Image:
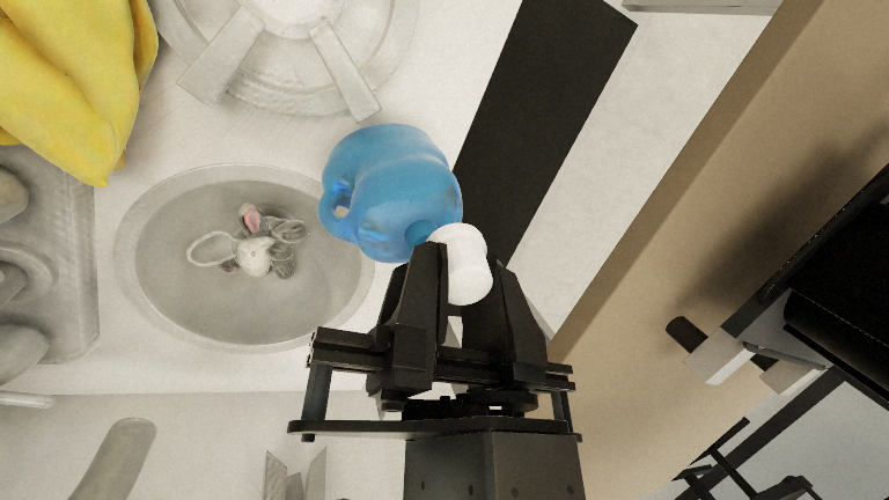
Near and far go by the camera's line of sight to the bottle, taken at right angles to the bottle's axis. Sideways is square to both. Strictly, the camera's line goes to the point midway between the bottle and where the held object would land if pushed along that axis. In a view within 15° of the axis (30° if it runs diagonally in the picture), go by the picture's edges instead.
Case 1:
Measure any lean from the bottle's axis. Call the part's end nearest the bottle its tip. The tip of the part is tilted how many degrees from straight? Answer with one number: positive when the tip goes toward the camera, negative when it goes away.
+2.4°
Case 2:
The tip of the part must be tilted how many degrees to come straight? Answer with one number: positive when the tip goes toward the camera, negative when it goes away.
-2.4°
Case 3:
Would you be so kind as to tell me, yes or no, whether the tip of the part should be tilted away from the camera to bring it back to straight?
Yes
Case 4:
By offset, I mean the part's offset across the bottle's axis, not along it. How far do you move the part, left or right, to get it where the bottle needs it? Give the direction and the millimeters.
9.4 mm left
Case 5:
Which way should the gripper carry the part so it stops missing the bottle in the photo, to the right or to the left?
It should carry it to the left.
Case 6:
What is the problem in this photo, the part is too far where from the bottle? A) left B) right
B
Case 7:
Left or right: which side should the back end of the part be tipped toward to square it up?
Right
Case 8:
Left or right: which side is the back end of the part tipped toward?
Left
